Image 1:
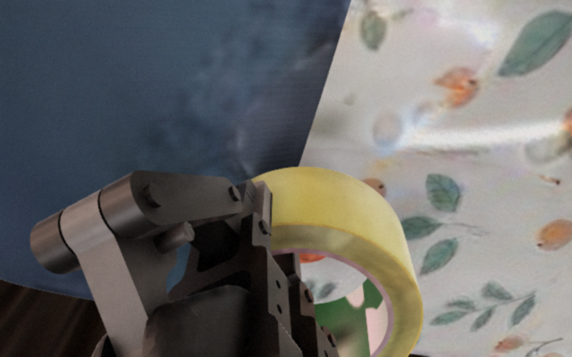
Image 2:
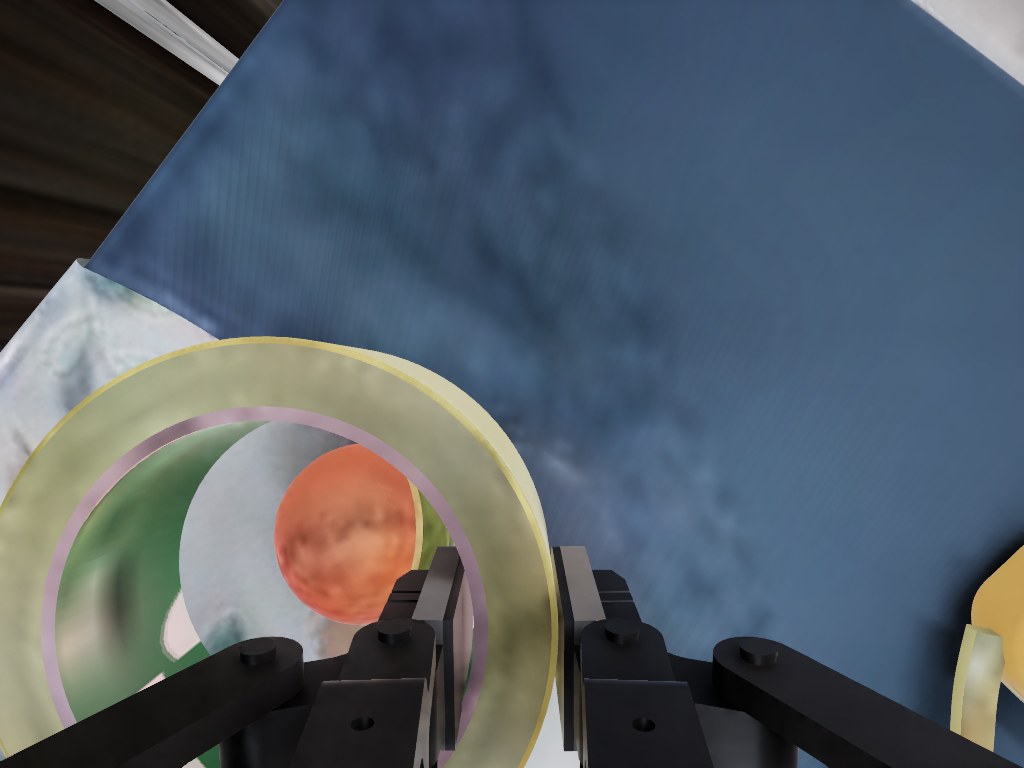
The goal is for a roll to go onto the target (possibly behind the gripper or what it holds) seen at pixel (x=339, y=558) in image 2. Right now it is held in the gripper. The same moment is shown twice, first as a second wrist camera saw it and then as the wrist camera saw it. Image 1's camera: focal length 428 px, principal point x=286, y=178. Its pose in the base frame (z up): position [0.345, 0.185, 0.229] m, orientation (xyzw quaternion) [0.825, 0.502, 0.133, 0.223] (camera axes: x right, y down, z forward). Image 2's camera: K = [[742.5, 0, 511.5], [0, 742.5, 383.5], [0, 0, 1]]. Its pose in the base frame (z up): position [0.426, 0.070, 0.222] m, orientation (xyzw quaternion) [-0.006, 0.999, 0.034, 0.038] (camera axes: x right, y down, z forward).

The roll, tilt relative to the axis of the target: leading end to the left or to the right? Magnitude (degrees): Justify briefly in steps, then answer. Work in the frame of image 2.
Leading end at x=332, y=563
30 mm back along its center line: x=293, y=601
If it were straight, that would be at x=285, y=609
The difference has a component of 8.7 px to the right
At about 4.89 px/mm, that's 8.7 / 4.89 = 1.8 mm
Its back end leans asin(1.8 / 30) = 3° that way, so its leading end points to the left
Answer: left, 3 degrees

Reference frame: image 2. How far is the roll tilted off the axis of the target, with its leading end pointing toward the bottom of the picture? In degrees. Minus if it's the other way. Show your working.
Leading end at x=332, y=563
30 mm back along its center line: x=293, y=601
If it were straight, that would be at x=285, y=609
The difference has a component of 8.2 px toward the top of the picture
At about 4.9 px/mm, that's 8.2 / 4.9 = 1.7 mm
Its back end leans asin(1.7 / 30) = 3° that way, so its leading end points toward the bottom of the picture
Answer: 3
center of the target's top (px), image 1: x=305, y=247
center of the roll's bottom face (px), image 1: x=305, y=252
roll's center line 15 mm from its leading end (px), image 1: x=304, y=271
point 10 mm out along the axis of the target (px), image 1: x=306, y=259
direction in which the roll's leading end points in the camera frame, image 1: [0.08, -0.48, 0.88]
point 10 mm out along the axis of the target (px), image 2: x=325, y=571
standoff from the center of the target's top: 4.3 mm
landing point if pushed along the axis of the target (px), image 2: x=338, y=557
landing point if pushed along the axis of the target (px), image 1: x=305, y=247

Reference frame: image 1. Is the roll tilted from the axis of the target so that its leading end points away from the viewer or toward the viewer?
away

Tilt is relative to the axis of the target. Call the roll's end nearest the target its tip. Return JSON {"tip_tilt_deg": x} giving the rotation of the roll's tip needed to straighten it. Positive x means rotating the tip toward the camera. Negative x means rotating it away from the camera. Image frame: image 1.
{"tip_tilt_deg": 2}
